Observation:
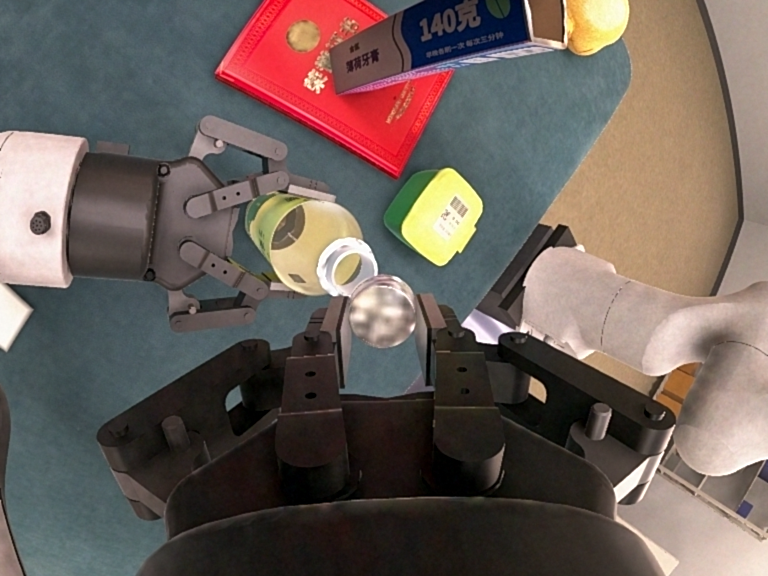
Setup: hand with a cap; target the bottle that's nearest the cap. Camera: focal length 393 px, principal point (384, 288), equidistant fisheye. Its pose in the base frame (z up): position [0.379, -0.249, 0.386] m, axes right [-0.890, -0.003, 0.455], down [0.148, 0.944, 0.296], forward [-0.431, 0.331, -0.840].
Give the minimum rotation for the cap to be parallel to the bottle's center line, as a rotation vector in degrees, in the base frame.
[-2, -26, 0]
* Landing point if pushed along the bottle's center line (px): (350, 282)
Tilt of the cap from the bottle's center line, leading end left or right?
Right
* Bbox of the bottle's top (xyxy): [331, 249, 377, 297]
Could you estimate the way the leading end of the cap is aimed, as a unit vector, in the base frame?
[-0.45, 0.04, -0.89]
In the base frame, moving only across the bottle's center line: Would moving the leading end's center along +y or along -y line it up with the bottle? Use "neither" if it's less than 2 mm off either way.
-y
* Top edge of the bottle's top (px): (354, 249)
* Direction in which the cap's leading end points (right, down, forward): [-0.01, -0.30, 0.96]
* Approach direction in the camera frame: [-0.46, -0.30, 0.84]
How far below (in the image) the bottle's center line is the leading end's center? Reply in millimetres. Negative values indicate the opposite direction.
4.2
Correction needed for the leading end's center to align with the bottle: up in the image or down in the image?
Up
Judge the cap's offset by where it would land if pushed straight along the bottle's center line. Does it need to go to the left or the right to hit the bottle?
right
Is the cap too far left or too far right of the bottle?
left
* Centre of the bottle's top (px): (355, 273)
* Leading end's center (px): (382, 306)
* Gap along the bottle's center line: 35.1 mm
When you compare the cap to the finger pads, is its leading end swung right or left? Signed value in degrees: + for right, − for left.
0
